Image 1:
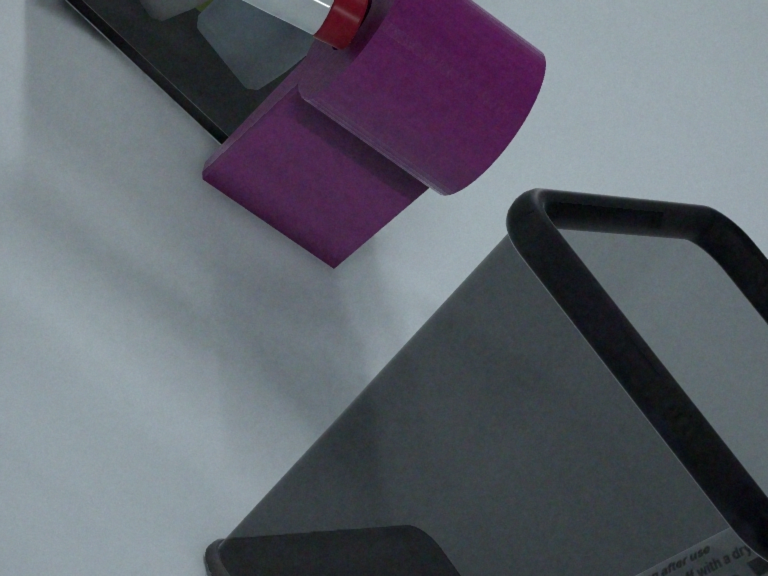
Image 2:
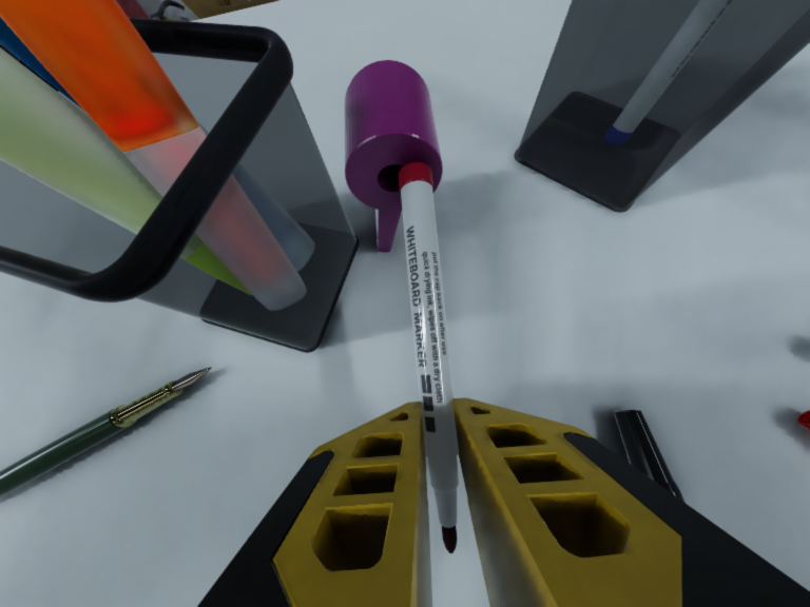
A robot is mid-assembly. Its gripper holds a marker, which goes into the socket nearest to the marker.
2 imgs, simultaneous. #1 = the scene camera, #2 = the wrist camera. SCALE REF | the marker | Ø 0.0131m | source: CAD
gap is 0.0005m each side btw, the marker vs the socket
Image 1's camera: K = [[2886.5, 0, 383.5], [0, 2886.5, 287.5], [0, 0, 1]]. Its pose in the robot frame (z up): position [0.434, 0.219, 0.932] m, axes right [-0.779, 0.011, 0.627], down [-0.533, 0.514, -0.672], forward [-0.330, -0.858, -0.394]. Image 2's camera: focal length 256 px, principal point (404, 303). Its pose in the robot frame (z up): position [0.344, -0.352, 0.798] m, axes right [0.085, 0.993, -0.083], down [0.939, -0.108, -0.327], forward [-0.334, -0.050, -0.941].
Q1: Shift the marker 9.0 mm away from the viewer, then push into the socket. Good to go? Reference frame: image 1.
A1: No. Swing the marker's back end 10° toward the top of the picture and 5° toward the viewer, pivoting on its leading end. Then make that move, and guide it straight in.
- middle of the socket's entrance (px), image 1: (351, 23)
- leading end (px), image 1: (355, 23)
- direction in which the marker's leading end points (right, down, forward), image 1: [0.88, 0.41, 0.24]
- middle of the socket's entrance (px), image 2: (394, 179)
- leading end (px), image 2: (414, 173)
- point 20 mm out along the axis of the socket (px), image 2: (398, 219)
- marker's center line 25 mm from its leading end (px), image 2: (420, 233)
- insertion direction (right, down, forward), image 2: [-0.09, -0.94, 0.33]
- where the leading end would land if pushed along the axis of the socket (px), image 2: (414, 169)
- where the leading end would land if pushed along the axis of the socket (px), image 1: (362, 28)
